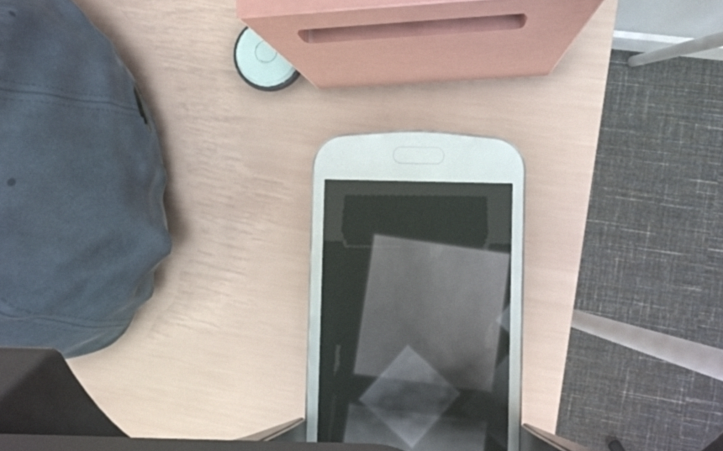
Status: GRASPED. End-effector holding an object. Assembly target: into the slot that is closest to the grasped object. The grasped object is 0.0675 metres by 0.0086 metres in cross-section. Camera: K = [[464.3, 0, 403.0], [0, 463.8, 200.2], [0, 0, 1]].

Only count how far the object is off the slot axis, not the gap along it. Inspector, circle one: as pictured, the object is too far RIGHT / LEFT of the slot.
Right
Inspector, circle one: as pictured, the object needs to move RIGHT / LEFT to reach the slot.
Left
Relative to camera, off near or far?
Far
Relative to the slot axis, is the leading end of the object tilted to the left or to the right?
right
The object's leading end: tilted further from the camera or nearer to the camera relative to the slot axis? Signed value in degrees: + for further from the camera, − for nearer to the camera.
1
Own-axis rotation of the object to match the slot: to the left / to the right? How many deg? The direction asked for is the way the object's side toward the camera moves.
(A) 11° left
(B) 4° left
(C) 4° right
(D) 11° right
B
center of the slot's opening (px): (410, 29)
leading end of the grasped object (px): (419, 130)
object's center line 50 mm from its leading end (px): (415, 287)
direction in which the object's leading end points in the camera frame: [0.02, -1.00, 0.03]
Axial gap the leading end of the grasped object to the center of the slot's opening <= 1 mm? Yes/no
no
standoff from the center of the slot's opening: 31.1 mm
